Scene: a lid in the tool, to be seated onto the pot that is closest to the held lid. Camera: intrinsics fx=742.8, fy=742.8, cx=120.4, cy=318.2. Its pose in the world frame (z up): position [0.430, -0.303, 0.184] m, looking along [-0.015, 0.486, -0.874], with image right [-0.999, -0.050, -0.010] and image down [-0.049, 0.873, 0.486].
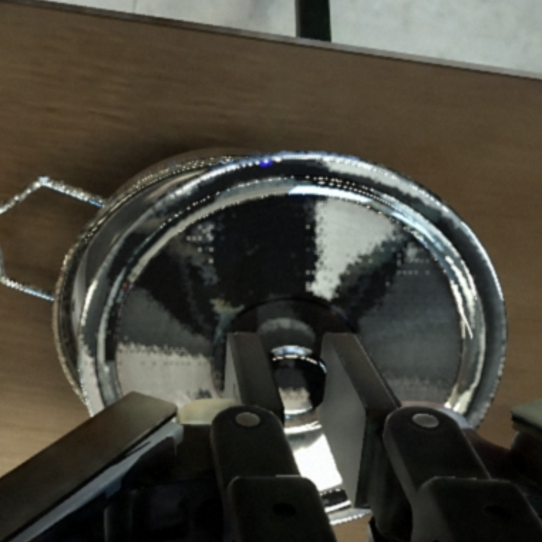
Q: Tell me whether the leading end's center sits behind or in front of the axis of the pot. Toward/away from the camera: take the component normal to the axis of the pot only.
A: in front
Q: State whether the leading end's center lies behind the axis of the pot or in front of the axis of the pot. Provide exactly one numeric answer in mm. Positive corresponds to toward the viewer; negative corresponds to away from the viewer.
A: 8
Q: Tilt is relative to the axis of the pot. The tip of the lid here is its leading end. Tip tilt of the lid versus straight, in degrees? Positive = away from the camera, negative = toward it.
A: +6°
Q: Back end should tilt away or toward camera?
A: away
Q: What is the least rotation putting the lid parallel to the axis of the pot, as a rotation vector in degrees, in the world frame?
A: [-5, -4, 0]
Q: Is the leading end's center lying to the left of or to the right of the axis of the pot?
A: right
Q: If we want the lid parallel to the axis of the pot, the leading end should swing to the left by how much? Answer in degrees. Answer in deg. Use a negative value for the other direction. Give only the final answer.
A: 2
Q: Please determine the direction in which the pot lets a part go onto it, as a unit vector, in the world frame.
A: [0.00, 0.00, -1.00]
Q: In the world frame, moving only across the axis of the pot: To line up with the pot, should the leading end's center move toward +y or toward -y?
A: +y
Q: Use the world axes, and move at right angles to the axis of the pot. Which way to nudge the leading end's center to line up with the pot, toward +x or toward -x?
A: +x
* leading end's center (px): (284, 359)
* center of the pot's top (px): (224, 324)
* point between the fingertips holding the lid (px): (287, 372)
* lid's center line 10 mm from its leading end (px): (289, 379)
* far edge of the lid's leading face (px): (326, 521)
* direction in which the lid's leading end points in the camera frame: [0.08, -0.41, 0.91]
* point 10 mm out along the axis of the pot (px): (228, 342)
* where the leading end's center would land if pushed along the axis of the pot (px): (260, 290)
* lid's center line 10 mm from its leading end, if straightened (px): (292, 382)
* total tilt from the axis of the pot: 6°
